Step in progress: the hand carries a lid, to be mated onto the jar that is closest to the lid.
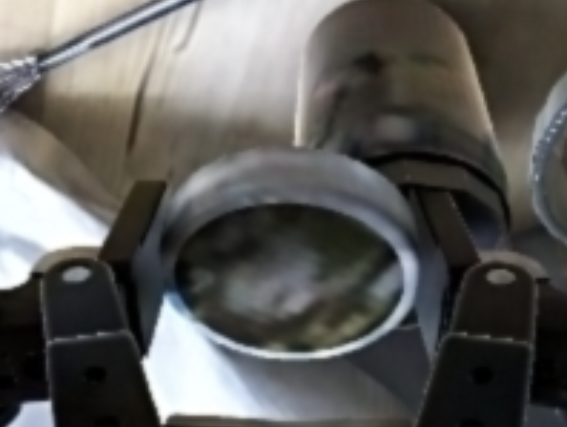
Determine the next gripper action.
Shift the lid 25.5 mm right and 10.7 mm away from the camera. Then slide it straight on.
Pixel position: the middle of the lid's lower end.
[290, 244]
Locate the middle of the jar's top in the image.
[407, 264]
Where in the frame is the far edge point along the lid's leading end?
[297, 322]
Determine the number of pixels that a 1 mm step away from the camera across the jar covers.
3.0
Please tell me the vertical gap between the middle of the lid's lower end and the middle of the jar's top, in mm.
3.4
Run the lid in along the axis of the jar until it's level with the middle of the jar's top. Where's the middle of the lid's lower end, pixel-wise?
[290, 233]
